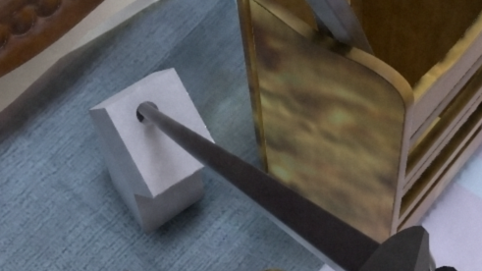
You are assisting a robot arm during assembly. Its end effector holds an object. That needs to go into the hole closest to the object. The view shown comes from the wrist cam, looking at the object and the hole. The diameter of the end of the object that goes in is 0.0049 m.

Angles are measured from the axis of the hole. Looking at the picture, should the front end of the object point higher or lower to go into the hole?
lower

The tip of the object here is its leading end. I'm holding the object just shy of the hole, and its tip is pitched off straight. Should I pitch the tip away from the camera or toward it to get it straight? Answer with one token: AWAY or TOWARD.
TOWARD

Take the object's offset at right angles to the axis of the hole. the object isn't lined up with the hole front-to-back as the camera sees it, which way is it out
forward, toward the camera

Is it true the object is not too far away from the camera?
Yes

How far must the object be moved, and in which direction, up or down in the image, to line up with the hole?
2 mm down
